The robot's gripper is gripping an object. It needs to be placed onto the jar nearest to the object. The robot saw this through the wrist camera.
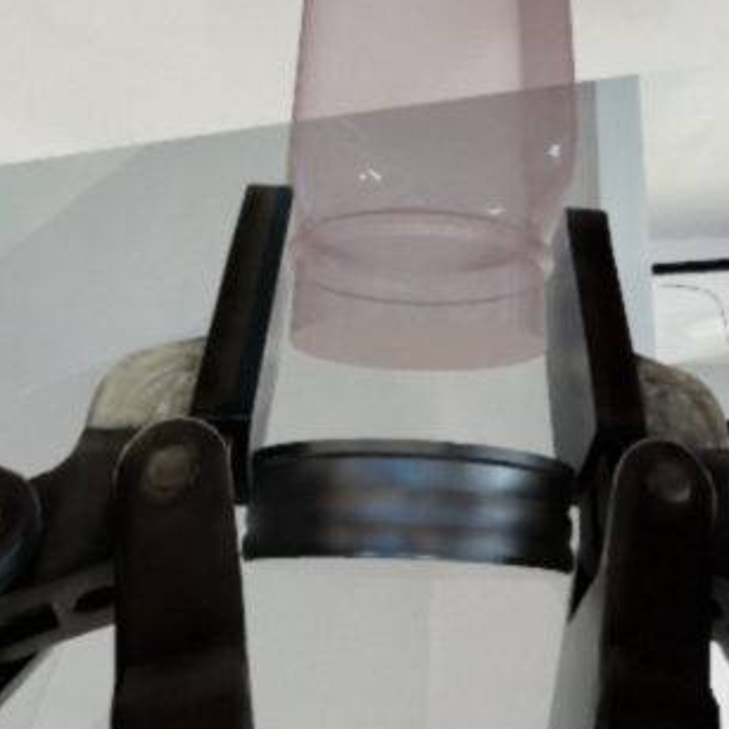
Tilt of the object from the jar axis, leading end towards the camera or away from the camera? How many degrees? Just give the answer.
Away, 3 degrees
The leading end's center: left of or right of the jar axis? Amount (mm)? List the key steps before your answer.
Leading end at (412, 468), jar at (419, 347)
Gap along the axis ≈ 15.9 mm
Pushed straight on, it lands at (420, 346)
Its miss has a component of 0.4 px right
Scale that way ≈ 6.99 px/mm
Offset = 0.4 / 6.99 = 0.1 mm
Answer: Right, 0.1 mm
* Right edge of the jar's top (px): (549, 352)
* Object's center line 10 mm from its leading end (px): (406, 553)
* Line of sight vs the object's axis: 82 degrees
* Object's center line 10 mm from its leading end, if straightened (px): (407, 553)
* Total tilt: 3 degrees
